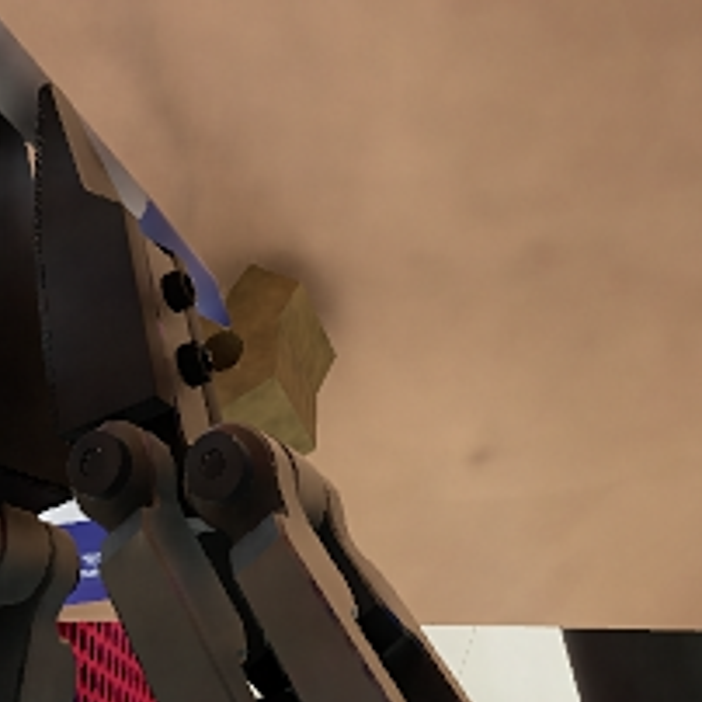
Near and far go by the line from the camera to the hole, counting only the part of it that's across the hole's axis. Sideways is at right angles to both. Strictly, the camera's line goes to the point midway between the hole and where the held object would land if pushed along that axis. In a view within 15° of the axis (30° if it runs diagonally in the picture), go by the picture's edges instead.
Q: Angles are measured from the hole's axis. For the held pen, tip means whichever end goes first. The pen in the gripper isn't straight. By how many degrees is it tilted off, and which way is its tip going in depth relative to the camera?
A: 3°, tip away from the camera

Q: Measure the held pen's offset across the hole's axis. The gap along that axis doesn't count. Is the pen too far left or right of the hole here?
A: right

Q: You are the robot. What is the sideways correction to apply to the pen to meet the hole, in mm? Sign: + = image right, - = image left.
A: -4.2 mm

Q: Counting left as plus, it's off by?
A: -4.2 mm

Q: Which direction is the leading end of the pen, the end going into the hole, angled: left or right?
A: right
